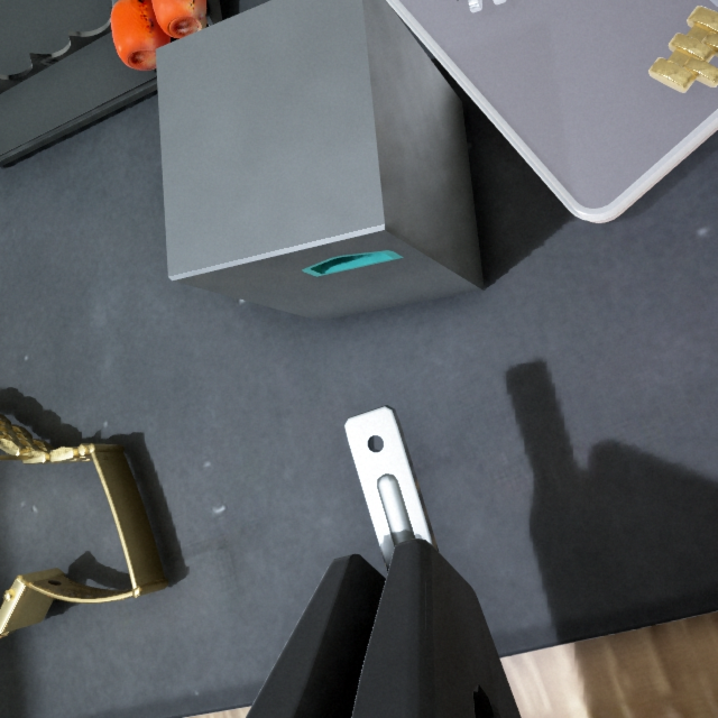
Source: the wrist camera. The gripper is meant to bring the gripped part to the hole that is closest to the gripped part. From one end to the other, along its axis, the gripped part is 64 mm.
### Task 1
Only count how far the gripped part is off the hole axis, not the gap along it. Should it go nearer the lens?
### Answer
No
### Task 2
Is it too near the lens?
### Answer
Yes
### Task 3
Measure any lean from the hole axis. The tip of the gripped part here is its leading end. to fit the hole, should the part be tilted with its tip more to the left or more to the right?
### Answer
right
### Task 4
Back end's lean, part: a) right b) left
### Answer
a
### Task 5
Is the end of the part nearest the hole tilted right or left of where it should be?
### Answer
left
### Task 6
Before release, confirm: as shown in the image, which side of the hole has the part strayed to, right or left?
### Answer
Right
